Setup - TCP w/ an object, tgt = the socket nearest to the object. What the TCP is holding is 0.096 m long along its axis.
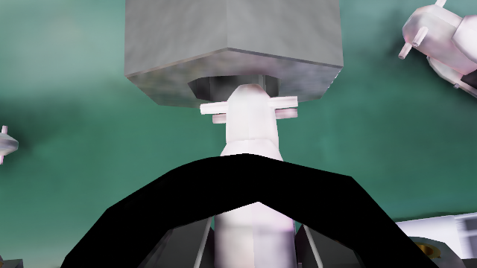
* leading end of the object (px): (250, 89)
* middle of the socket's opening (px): (235, 89)
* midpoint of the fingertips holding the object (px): (256, 219)
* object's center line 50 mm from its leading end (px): (259, 241)
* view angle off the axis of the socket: 74.7°
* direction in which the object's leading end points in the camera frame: [-0.05, -0.99, 0.15]
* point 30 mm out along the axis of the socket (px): (238, 173)
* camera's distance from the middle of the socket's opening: 13.6 cm
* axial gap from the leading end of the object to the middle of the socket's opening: 2 mm
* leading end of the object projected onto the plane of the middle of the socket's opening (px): (250, 83)
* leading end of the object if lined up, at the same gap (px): (236, 95)
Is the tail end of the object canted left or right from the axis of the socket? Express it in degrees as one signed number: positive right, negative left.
1.2
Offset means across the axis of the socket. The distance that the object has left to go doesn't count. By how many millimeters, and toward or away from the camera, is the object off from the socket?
7 mm toward the camera.
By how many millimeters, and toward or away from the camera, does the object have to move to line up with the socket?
7 mm away from the camera.
